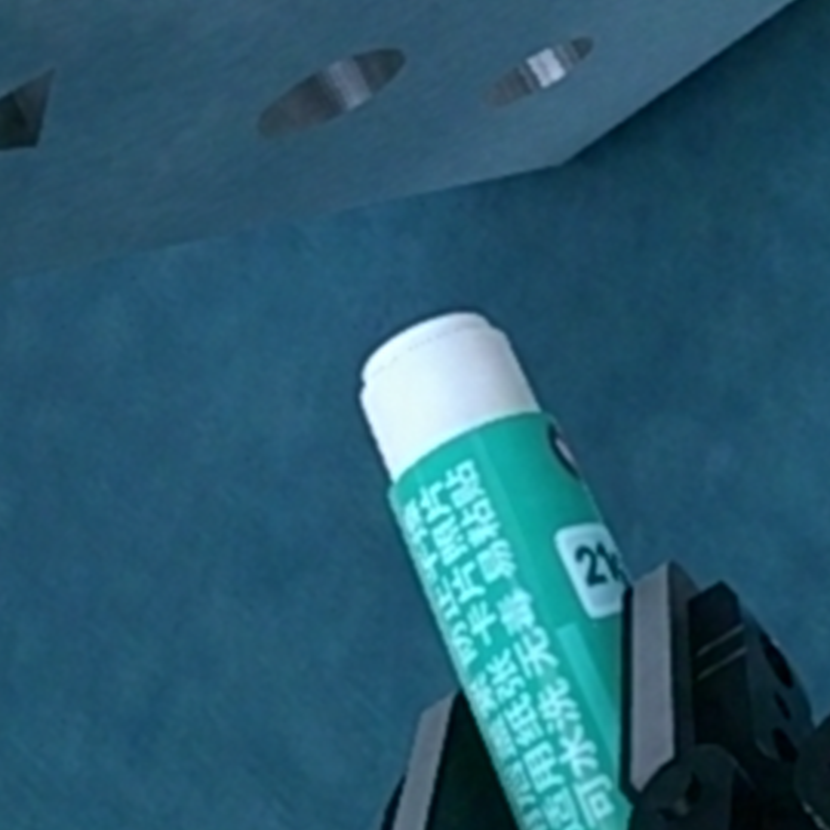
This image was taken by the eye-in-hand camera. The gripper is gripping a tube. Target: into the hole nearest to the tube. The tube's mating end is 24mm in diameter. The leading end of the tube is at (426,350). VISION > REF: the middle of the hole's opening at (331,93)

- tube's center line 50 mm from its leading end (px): (579,703)
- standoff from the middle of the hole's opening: 40.7 mm
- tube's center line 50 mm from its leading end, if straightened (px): (604,690)
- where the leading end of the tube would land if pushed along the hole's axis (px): (296,103)
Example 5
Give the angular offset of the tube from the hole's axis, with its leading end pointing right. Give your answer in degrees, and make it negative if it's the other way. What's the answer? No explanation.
+3.7
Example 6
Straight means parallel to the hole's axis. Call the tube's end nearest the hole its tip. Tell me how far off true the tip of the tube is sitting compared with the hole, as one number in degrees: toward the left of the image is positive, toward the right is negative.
-3.7°
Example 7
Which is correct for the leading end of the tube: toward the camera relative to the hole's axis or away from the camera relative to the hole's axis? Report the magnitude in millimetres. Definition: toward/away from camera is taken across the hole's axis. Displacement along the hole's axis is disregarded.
toward, 3.6 mm
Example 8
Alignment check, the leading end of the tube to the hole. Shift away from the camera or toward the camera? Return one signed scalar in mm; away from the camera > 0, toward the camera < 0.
+3.6
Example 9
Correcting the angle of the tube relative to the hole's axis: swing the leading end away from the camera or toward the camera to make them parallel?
toward
